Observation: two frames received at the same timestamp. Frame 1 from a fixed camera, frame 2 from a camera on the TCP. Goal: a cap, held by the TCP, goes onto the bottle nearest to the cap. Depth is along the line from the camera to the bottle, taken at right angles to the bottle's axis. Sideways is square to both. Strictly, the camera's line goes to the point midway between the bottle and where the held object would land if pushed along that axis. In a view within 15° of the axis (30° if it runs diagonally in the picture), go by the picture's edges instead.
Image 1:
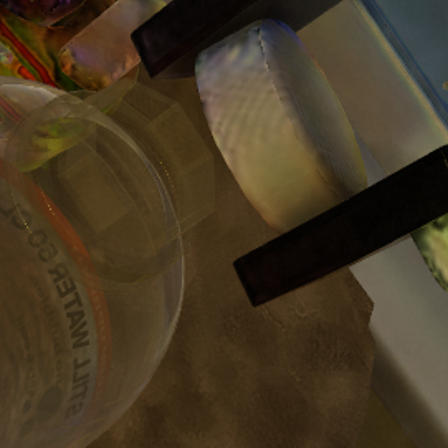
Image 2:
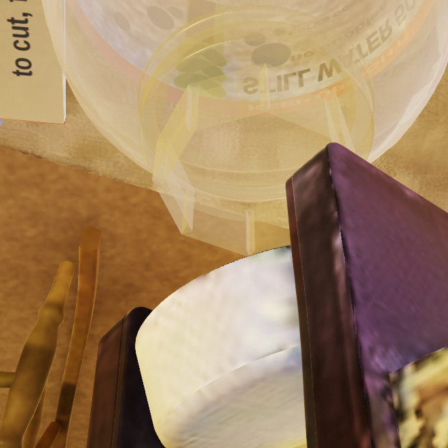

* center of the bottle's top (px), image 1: (154, 155)
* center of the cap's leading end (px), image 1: (253, 147)
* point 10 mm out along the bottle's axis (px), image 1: (199, 122)
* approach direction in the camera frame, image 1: [-0.69, 0.30, 0.65]
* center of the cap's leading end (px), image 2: (267, 313)
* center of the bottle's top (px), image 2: (257, 185)
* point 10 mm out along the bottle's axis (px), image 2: (259, 249)
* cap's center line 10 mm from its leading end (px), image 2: (295, 401)
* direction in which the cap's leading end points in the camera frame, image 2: [-0.28, -0.76, 0.59]
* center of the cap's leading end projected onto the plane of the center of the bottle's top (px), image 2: (264, 233)
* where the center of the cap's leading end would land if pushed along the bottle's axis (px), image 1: (197, 184)
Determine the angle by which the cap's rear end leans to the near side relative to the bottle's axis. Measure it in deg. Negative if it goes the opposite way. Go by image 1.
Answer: -20
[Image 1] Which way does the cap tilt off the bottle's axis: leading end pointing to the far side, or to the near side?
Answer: near side
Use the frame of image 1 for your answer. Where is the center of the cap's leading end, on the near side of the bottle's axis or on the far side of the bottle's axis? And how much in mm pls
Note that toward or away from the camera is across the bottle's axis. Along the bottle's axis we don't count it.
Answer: far side, 4.2 mm
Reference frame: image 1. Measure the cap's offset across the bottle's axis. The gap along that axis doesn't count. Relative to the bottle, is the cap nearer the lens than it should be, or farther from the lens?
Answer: Farther
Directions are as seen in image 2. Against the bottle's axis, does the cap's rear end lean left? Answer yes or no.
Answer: no
